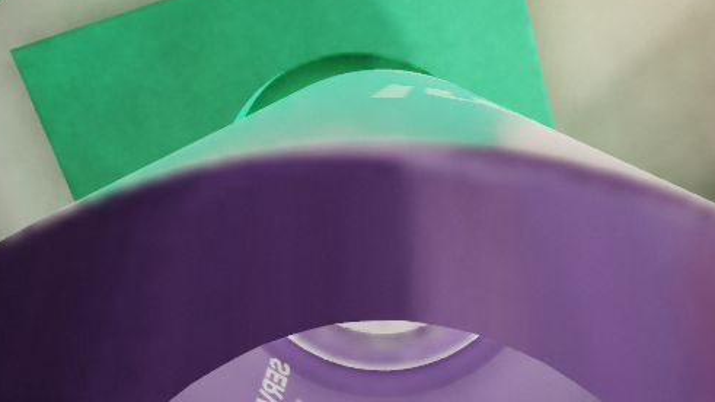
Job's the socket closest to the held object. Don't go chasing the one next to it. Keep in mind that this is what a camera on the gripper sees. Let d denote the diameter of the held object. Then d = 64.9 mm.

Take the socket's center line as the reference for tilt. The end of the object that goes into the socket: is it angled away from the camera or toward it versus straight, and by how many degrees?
Away from the camera, 3°
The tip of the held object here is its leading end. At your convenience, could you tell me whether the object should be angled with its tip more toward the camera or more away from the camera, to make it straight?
Toward
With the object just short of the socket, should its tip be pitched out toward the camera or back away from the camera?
Out toward the camera
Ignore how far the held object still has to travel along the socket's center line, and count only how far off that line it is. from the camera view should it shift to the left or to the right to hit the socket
to the left
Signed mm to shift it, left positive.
6.1 mm
